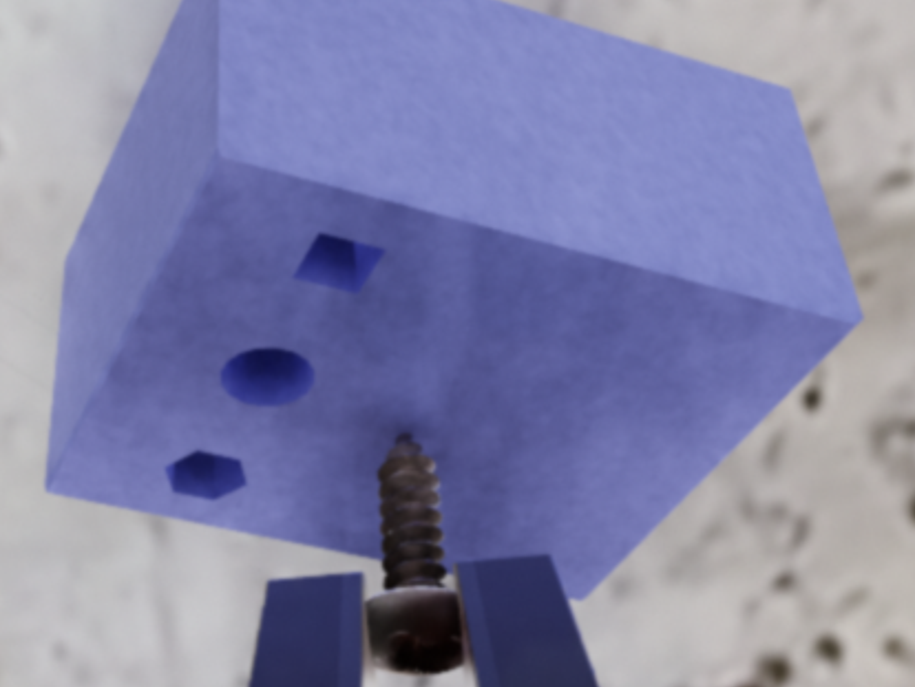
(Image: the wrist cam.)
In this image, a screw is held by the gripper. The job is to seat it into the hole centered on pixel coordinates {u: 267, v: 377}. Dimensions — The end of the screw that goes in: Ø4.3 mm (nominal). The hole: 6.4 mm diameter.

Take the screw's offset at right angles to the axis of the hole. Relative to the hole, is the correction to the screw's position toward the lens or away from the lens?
Toward the lens
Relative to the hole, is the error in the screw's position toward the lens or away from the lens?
Away from the lens
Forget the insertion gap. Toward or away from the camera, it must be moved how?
Toward the camera
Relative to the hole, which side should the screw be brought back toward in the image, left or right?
Left
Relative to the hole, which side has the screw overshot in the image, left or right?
Right
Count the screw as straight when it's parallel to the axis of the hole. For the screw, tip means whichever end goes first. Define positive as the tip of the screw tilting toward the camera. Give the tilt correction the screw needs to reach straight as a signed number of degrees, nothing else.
-3
